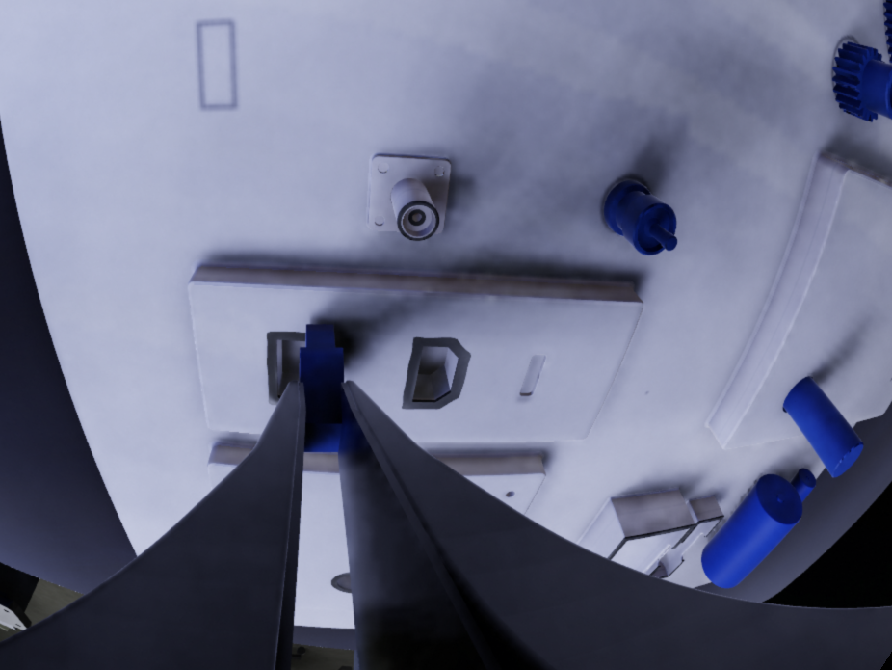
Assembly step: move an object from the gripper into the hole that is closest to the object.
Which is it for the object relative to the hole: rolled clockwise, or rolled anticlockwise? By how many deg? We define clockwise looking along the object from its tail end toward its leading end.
0.1 deg clockwise

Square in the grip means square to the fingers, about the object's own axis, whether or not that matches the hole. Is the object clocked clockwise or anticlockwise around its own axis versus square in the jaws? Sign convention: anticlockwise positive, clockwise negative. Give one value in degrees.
0.5

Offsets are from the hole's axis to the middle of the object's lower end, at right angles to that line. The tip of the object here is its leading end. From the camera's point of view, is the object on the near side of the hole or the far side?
The near side.

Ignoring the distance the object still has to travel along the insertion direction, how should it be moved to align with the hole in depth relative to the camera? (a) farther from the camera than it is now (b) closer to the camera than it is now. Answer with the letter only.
a

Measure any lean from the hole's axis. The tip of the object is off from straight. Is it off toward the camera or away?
toward

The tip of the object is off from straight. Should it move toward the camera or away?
away
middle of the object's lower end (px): (318, 353)
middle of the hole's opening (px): (291, 371)
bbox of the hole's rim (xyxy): [276, 339, 307, 400]
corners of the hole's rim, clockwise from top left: (276, 339), (307, 341), (305, 400), (277, 398)
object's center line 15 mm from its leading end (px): (320, 399)
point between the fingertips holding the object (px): (318, 393)
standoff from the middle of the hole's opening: 1 mm
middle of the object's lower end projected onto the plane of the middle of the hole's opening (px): (318, 350)
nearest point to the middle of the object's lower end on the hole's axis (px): (290, 374)
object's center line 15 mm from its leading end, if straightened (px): (314, 395)
